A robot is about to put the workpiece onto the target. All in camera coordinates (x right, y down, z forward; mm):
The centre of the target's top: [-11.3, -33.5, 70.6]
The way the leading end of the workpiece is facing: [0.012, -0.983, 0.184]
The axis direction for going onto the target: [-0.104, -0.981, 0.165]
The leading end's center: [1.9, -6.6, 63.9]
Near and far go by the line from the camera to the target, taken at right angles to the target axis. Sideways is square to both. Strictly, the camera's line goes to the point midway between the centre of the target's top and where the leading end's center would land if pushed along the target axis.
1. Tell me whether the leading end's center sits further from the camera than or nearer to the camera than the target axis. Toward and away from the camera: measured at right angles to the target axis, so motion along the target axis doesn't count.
Nearer

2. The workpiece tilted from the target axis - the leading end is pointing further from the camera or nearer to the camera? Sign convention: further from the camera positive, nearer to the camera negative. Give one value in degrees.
1

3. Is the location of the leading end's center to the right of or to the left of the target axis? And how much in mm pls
Right, 10.2 mm

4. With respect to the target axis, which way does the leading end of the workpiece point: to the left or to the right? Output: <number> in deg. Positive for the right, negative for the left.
7
